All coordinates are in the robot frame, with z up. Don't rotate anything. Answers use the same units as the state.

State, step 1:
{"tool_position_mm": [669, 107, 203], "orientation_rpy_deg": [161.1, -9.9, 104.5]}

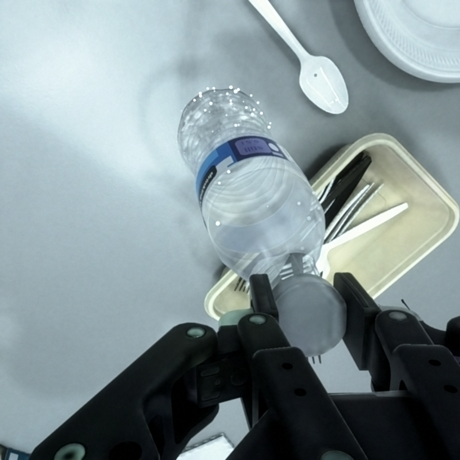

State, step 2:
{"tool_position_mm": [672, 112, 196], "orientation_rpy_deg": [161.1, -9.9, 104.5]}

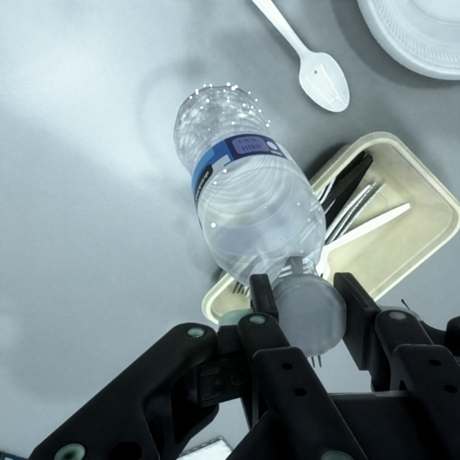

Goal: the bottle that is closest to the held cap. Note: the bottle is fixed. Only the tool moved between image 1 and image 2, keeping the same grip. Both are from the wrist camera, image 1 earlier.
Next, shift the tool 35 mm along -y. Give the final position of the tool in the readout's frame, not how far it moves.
[672, 77, 196]

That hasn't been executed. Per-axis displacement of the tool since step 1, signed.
[3, 5, -7]
